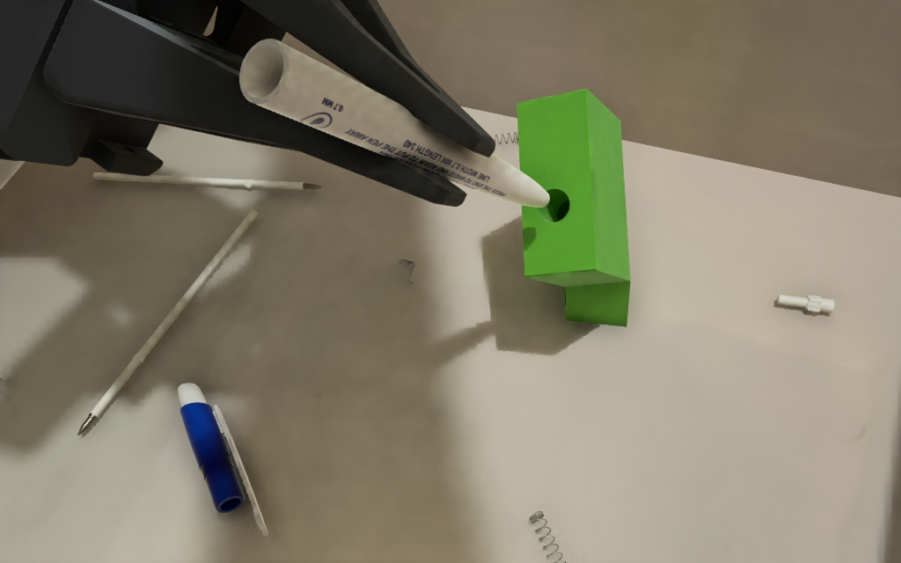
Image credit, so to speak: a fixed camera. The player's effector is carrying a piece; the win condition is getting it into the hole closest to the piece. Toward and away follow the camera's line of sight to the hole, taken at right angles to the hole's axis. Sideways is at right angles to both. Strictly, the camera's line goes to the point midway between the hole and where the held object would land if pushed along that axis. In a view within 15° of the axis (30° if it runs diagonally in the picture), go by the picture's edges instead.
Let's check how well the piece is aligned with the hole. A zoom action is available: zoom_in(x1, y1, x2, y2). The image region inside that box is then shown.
zoom_in(480, 140, 600, 260)
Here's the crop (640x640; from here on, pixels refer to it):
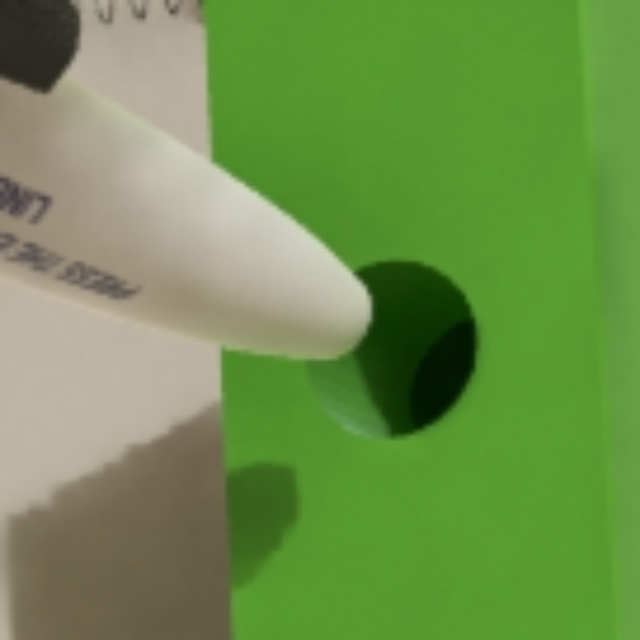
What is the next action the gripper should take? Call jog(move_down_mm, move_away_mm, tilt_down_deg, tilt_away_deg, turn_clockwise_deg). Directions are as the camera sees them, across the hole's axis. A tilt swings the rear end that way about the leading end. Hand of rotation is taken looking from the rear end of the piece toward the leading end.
jog(0.2, 1.8, -1, -3, 0)
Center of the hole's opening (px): (390, 349)
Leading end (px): (331, 316)
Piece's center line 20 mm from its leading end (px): (155, 235)
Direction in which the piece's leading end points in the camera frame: [0.51, 0.10, 0.86]
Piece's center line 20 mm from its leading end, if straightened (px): (173, 239)
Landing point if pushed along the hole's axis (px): (421, 359)
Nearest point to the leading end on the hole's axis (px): (300, 304)
